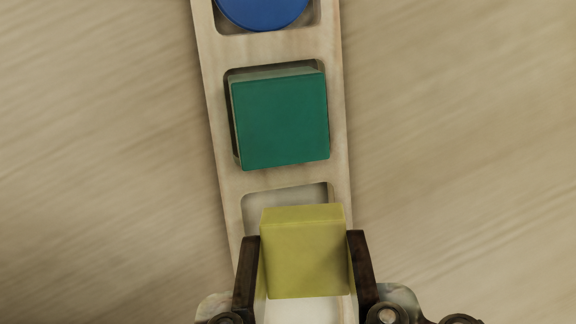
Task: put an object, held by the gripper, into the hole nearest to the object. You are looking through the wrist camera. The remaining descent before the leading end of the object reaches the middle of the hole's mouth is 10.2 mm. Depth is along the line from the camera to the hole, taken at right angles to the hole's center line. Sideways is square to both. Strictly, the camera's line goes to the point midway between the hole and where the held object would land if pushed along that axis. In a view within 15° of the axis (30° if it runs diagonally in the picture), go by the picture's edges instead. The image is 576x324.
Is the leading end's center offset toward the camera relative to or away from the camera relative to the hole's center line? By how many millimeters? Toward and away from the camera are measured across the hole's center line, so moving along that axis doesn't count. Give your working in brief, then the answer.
Leading end at (305, 240), hole at (291, 229)
Gap along the axis ≈ 10.2 mm
Pushed straight in, it lands at (300, 229)
Its miss has a component of 3.2 px away from the camera
Scale that way ≈ 2.08 px/mm
Offset = 3.2 / 2.08 = 1.5 mm
So: away, 1.5 mm
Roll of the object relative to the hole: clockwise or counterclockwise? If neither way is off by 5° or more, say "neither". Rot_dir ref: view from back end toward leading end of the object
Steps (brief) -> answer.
Across its leading end, its midline runs from (266, 242) to (344, 237)
Matched to the hole, that would run from (266, 243) to (344, 237)
So it's rolled about 1° clockwise
So: neither
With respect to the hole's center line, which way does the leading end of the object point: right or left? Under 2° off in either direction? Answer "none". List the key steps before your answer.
Leading end at (305, 240)
10 mm back along its center line: (305, 252)
If it were straight, that would be at (310, 252)
The difference has a component of 5.1 px left
At about 2.59 px/mm, that's 5.1 / 2.59 = 2.0 mm
Its back end leans asin(2.0 / 10) = 12° that way, so its leading end points right
So: right
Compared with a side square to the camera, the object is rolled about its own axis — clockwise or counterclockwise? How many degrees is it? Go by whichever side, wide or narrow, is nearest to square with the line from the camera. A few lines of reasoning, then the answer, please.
Across its leading end, its midline runs from (266, 242) to (344, 237)
Square to the camera, that would run from (266, 239) to (344, 240)
So it's rolled about 5° counterclockwise
So: counterclockwise, 5°
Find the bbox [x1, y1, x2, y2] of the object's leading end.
[262, 201, 346, 276]
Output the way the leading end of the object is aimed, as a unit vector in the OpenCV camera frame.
[0.04, -0.31, 0.95]
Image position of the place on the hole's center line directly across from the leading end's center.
(296, 240)
